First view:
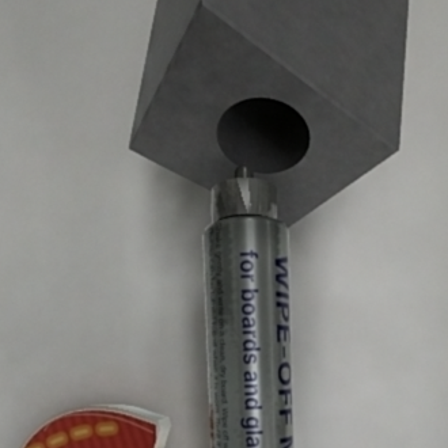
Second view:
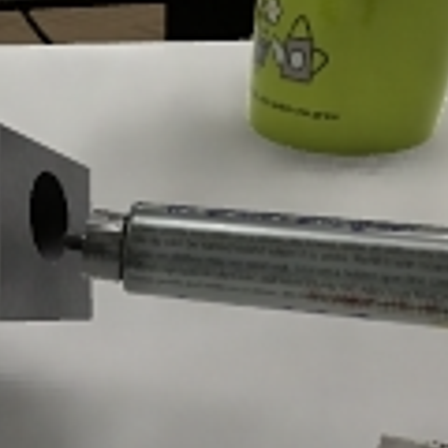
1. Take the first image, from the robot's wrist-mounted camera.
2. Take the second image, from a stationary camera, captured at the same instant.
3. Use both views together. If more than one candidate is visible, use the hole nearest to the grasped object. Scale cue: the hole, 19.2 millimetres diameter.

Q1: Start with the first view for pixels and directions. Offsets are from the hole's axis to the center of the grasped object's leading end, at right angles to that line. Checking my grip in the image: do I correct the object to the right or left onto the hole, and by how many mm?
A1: Right, 3.3 mm

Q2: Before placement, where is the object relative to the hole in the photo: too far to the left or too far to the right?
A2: It's too far to the left.

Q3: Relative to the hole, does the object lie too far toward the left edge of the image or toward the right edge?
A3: It lies too far toward the left edge.

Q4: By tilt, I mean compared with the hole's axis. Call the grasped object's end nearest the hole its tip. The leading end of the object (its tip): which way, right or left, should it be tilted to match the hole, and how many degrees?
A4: Right, 10°

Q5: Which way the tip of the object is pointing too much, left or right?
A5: It points too much to the left.

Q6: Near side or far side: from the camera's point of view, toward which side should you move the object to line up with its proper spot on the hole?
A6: Near side

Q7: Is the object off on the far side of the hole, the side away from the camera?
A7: Yes

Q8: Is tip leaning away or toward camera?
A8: toward
